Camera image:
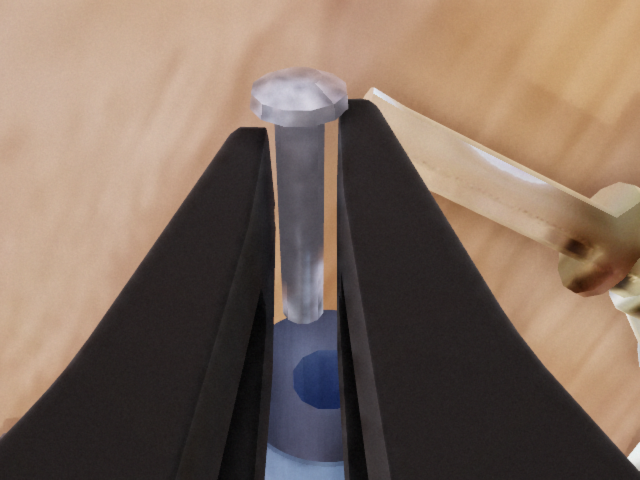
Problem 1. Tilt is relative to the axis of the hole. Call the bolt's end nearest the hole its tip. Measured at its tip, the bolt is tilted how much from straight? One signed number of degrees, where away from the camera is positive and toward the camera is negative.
-5°
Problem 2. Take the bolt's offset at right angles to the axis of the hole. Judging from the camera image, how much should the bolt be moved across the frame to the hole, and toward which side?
2.8 mm toward the right
